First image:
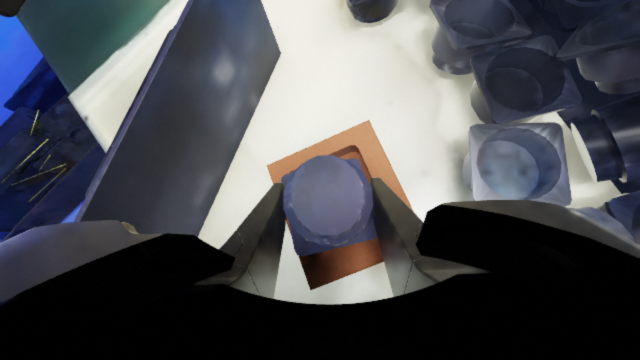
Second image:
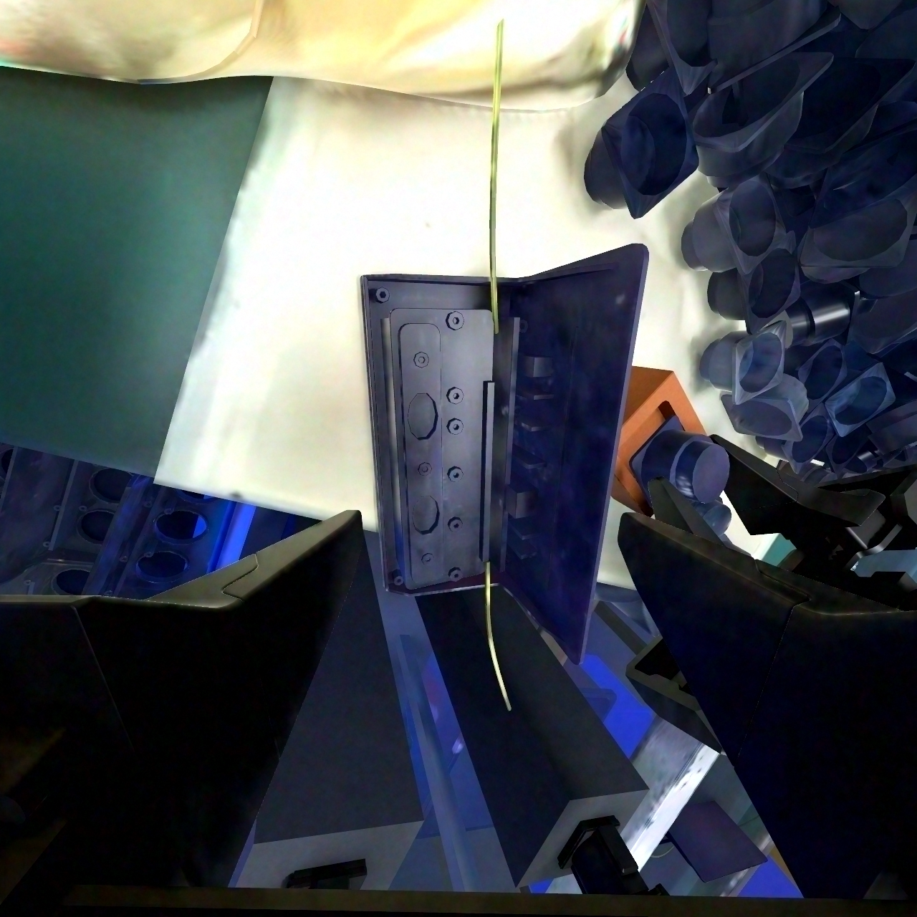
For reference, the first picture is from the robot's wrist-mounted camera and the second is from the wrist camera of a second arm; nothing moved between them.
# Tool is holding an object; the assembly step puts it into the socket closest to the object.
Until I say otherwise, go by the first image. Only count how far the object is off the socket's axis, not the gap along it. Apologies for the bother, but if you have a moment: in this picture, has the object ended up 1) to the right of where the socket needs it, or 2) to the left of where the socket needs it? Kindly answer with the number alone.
2
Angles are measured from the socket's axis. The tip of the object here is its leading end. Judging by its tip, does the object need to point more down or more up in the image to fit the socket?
up
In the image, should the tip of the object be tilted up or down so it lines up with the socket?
up
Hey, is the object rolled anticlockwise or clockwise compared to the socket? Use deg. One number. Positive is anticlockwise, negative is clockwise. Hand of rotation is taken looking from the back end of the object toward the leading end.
-8
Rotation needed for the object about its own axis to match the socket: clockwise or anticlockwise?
anticlockwise
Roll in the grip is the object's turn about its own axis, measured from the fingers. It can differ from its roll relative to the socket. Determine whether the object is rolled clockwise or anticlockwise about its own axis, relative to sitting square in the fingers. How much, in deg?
11° anticlockwise
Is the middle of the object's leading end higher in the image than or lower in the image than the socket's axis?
lower
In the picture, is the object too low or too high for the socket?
It's too low in the picture.
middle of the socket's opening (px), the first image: (334, 193)
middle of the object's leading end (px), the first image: (328, 205)
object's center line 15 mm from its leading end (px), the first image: (327, 200)
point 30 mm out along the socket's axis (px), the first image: (325, 183)
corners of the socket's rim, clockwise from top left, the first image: (284, 174), (355, 142), (389, 216), (312, 247)
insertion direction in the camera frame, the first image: [0.18, 0.20, 0.96]
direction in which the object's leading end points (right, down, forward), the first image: [0.06, 0.26, 0.96]
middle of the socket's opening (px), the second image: (655, 448)
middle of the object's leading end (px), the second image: (662, 462)
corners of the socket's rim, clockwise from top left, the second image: (666, 397), (693, 444), (646, 494), (615, 452)
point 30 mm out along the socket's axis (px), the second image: (700, 464)
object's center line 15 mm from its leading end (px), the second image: (686, 468)
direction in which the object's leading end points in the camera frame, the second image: [-0.42, -0.21, 0.88]
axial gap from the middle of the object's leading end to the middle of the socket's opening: 6 mm
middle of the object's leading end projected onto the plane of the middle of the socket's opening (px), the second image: (654, 459)
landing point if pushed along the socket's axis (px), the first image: (330, 207)
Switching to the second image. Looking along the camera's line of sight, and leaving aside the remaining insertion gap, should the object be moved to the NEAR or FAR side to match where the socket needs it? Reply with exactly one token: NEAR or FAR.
NEAR
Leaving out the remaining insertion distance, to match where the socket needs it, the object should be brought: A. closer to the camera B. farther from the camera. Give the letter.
A
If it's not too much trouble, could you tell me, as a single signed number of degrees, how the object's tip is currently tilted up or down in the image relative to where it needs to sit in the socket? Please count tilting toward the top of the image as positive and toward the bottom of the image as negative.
-8°
